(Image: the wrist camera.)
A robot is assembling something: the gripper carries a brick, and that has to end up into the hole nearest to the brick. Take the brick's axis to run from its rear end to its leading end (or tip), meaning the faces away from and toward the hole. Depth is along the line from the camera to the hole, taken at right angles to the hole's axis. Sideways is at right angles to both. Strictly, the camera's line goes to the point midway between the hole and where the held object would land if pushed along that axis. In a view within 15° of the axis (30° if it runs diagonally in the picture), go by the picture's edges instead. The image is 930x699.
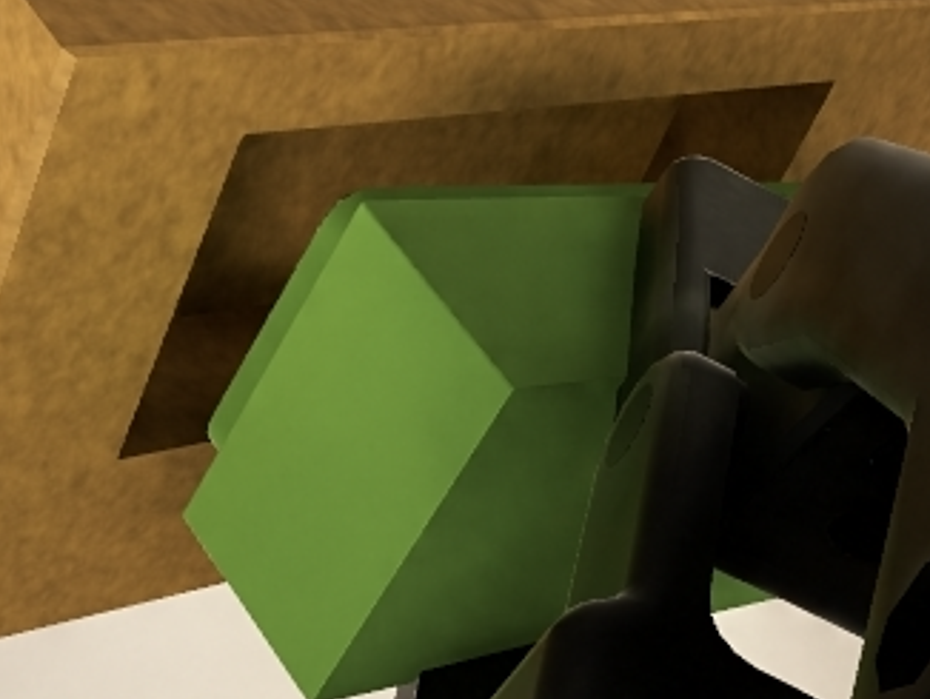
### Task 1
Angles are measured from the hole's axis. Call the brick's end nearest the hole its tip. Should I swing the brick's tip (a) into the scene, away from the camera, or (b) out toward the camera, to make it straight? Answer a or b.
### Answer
a
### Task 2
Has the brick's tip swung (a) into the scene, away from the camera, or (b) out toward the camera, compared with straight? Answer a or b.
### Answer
b
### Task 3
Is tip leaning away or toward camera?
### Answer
toward
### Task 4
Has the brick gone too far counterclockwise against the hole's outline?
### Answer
No
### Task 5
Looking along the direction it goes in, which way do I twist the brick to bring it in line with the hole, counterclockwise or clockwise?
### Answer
Twist it 7° counterclockwise.
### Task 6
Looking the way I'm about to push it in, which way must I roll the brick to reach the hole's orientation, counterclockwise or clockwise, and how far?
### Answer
Counterclockwise, 7°.
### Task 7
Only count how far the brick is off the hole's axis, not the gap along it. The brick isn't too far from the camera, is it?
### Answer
Yes, it is.
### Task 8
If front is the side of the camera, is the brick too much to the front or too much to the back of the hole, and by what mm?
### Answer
Too much to the back, 2.3 mm.
